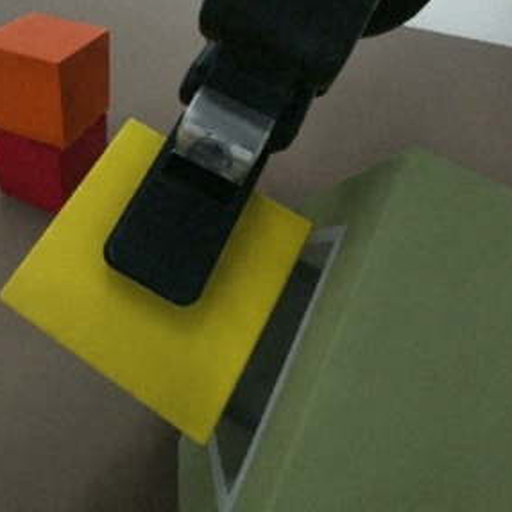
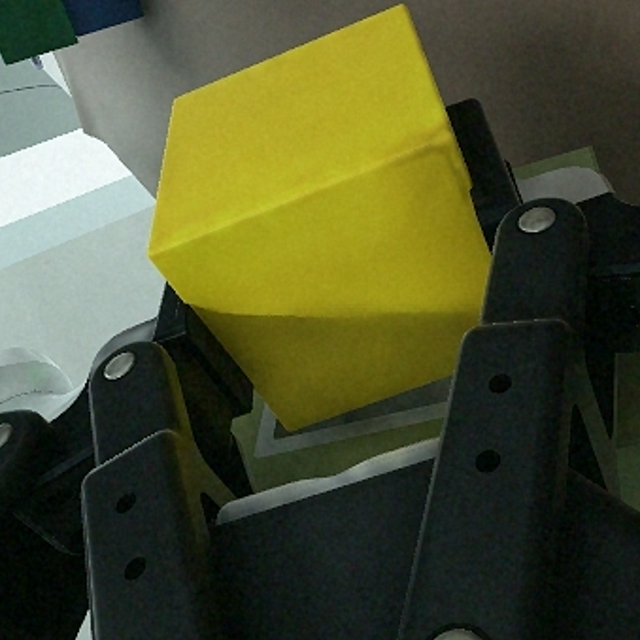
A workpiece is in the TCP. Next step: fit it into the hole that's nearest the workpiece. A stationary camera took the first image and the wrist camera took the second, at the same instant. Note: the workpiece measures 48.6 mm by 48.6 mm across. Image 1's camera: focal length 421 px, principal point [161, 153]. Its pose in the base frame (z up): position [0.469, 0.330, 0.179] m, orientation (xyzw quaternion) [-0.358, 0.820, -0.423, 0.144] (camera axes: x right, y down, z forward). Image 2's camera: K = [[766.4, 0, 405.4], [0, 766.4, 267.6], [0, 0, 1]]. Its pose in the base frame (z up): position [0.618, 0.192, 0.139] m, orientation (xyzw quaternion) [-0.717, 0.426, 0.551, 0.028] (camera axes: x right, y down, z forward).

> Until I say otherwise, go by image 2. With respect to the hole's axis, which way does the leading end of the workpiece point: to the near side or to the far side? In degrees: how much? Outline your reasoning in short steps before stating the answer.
Leading end at [391, 303]
30 mm back along its center line: [334, 195]
If it were straight, that would be at [333, 188]
The difference has a component of 6.3 px to the near side
At about 2.61 px/mm, that's 6.3 / 2.61 = 2.4 mm
Its rear end leans asin(2.4 / 30) = 5° that way, so its leading end points to the far side
Answer: Far side, 5°
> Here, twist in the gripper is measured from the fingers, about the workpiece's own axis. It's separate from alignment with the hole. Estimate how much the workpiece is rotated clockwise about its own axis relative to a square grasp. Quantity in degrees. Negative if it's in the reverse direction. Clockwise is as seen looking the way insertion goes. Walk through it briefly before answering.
Across its leading end, its midline runs from [284, 342] to [502, 262]
Square in the fingers, that would run from [284, 339] to [503, 265]
So it's rolled about 2° counterclockwise
Answer: -2
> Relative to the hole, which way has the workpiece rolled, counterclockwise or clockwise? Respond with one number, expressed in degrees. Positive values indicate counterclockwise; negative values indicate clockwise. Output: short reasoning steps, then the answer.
Across its leading end, its midline runs from [284, 342] to [502, 262]
Matched to the hole, that would run from [285, 329] to [505, 274]
So it's rolled about 9° counterclockwise
Answer: +9
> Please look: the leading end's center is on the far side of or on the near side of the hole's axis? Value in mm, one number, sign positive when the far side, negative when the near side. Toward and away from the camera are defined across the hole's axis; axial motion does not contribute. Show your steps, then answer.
Image 2: leading end at [391, 303], hole at [398, 320]
Image 1: leading end at [241, 326], hole at [260, 338]
Let g be the gap along the axis, d the offset away from image 2's camera, and s the offset to the right in image 2
s ≈ 0.4 mm
In image 2 it looks 3.8 mm out along the axis: 0.78 g + 0.63 d = 3.8
In image 1 it looks -0.4 mm across the axis (down is positive): 0.96 d + 0.28 s = -0.4
Solving: g = 5.3 mm, d = -0.5 mm
Answer: -0.5
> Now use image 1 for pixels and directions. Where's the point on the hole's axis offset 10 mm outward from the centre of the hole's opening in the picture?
[223, 318]
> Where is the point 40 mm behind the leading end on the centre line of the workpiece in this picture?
[110, 240]
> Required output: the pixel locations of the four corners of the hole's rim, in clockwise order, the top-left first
[278, 248], [335, 240], [228, 498], [208, 405]
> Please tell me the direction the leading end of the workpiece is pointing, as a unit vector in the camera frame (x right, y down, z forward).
[0.85, 0.50, -0.18]
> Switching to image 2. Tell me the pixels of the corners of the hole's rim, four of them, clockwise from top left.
[305, 274], [505, 218], [525, 383], [272, 440]
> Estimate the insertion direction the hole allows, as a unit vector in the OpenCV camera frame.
[0.35, 0.73, 0.58]
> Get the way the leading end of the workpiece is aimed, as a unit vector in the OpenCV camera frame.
[0.34, 0.68, 0.65]
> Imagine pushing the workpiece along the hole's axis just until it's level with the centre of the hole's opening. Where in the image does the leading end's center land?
[400, 320]
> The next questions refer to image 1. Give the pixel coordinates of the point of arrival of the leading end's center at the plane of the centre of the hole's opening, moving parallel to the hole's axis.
[260, 336]
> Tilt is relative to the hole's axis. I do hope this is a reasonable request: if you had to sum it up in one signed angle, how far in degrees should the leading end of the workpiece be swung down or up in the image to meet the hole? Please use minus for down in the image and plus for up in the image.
+5°
